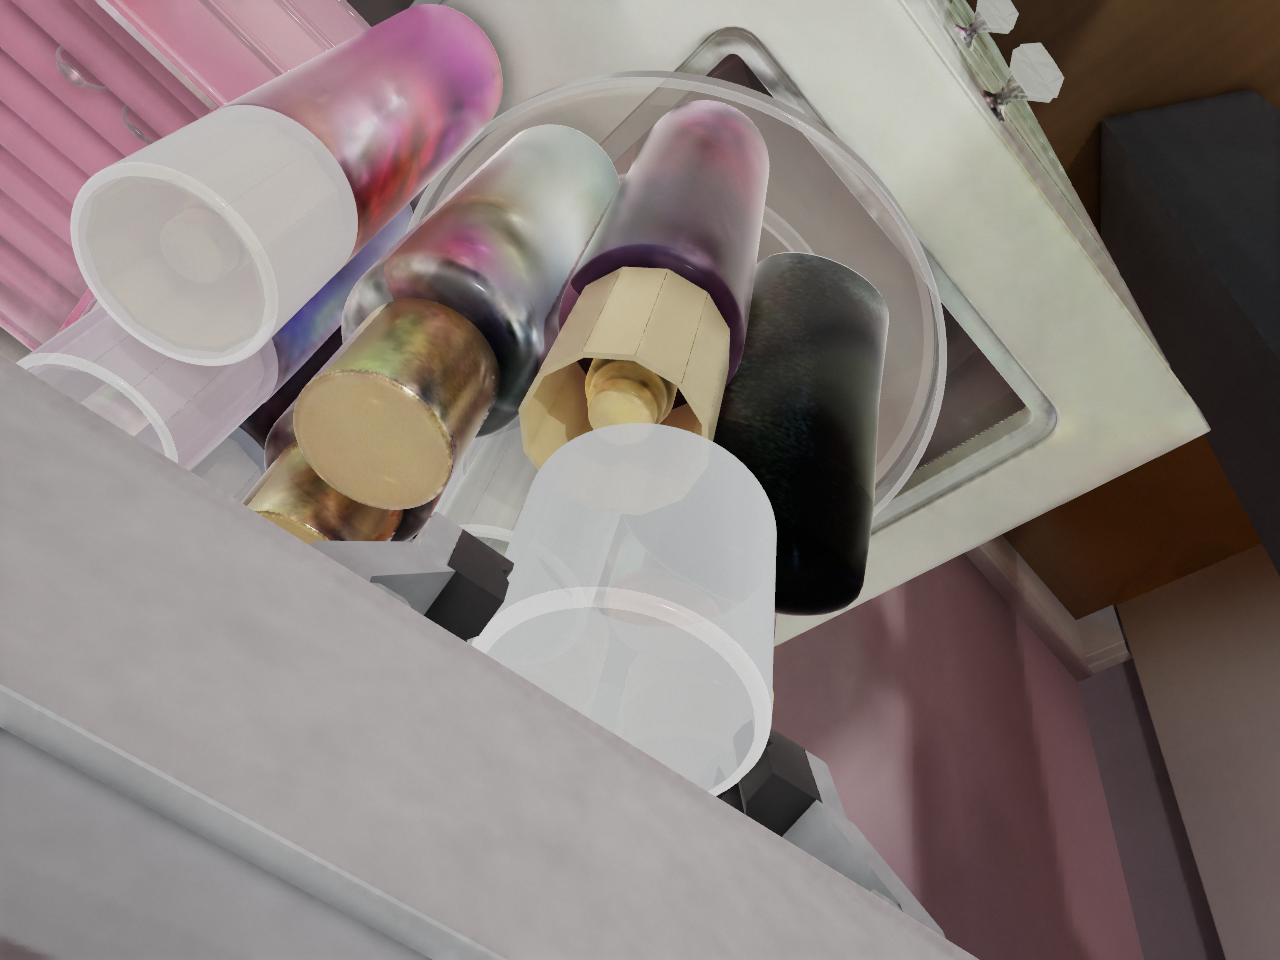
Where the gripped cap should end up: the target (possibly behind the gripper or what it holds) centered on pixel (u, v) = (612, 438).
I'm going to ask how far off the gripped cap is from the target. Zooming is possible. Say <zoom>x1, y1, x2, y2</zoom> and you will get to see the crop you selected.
<zoom>330, 290, 970, 930</zoom>
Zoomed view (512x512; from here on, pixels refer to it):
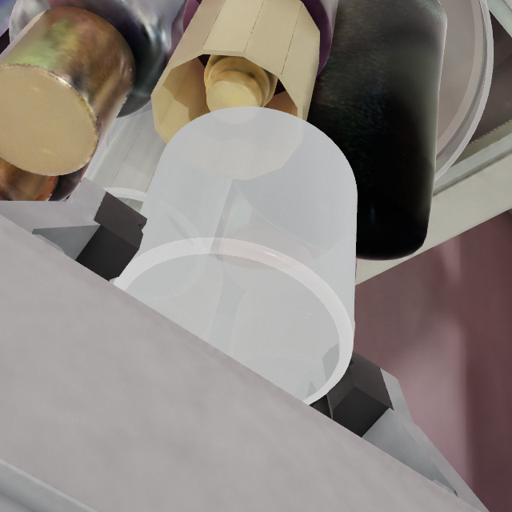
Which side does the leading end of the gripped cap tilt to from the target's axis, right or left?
Left
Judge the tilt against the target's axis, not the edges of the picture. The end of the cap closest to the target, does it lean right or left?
It leans left.
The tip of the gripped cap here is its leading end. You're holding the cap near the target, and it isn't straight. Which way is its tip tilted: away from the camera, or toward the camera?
away
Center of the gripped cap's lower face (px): [255, 193]
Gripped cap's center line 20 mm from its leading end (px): [243, 248]
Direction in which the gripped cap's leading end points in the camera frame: [0.14, -0.56, 0.82]
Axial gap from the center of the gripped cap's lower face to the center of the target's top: 29.1 mm
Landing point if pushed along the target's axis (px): [273, 126]
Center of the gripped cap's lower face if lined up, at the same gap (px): [201, 184]
